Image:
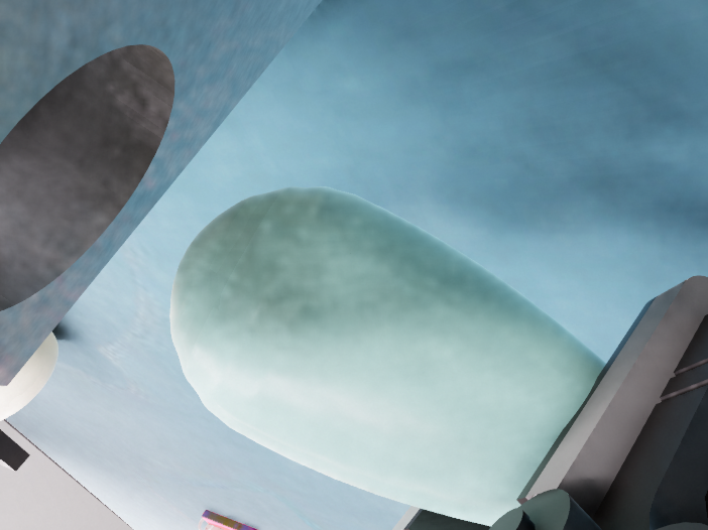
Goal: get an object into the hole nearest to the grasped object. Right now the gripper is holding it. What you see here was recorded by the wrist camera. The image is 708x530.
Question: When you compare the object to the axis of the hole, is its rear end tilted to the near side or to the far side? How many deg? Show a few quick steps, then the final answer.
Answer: If it were straight, the object would be seen about 79° from end-on
It's seen about 82° from end-on
Its rear end leans 82 - 79 = 3° to the far side, so its leading end points to the near side
Answer: 3 degrees to the far side
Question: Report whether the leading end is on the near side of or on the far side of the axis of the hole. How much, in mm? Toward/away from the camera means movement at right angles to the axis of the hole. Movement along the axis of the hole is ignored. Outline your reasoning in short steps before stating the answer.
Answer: Leading end at (185, 253), hole at (76, 184)
Gap along the axis ≈ 12.3 mm
Pushed straight in, it lands at (95, 193)
Its miss has a component of 21.3 px to the far side
Scale that way ≈ 3.45 px/mm
Offset = 21.3 / 3.45 = 6.2 mm
Answer: 6.2 mm to the far side
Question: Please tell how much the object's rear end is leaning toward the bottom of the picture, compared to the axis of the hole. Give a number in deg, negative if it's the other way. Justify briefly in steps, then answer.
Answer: Leading end at (185, 253)
30 mm back along its center line: (408, 368)
If it were straight, that would be at (398, 394)
The difference has a component of 28.2 px toward the top of the picture
At about 8.41 px/mm, that's 28.2 / 8.41 = 3.4 mm
Its rear end leans asin(3.4 / 30) = 7° that way, so its leading end points toward the bottom of the picture
Answer: -7
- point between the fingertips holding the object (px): (632, 408)
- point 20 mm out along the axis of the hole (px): (234, 289)
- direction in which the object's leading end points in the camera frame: [-0.87, -0.47, -0.13]
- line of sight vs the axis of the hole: 69 degrees
